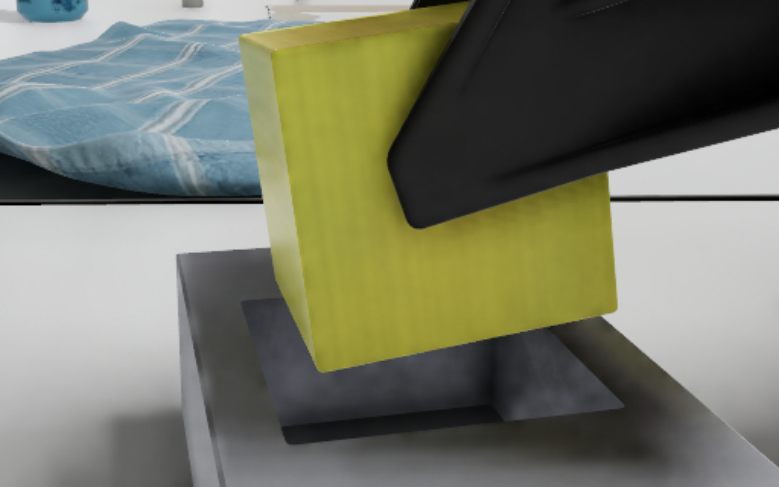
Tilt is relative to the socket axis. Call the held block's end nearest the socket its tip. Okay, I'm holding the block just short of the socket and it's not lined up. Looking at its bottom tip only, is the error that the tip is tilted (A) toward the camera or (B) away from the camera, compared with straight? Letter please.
A
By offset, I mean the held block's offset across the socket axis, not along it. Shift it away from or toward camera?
Toward
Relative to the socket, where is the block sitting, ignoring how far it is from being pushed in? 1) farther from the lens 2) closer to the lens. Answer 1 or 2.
1
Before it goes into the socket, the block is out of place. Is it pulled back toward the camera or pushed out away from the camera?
Pushed out
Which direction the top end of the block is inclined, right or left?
It is inclined to the left.
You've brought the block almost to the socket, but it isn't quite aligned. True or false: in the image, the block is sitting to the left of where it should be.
False
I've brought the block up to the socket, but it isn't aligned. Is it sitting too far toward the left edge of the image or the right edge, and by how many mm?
The right edge, 2.8 mm
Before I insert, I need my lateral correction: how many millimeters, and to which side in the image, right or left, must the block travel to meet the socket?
2.8 mm, left
